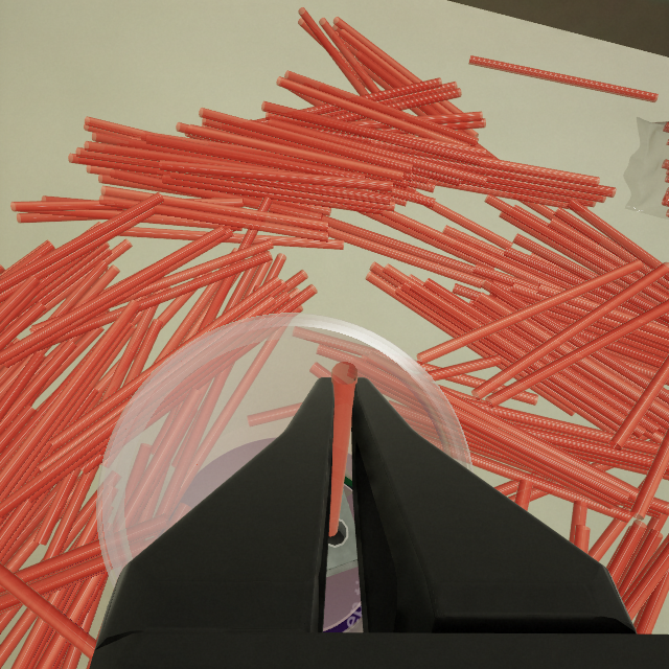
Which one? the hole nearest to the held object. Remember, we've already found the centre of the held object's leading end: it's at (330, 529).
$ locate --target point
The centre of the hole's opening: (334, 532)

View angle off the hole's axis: 9 degrees
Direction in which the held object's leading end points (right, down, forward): [-0.03, 0.53, 0.85]

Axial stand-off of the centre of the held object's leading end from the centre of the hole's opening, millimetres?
Hard to tell when looking along the axis: roughly 0 to 11 mm. A look from the side would settle it.
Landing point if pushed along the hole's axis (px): (330, 532)

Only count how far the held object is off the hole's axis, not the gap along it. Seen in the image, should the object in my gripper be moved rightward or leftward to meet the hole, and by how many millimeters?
Rightward, 2 mm

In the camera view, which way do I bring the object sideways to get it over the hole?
To the right

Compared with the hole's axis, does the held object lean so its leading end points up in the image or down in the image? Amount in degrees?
Down, 5 degrees

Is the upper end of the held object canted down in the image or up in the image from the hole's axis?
Up

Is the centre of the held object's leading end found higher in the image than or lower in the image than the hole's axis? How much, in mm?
0 mm
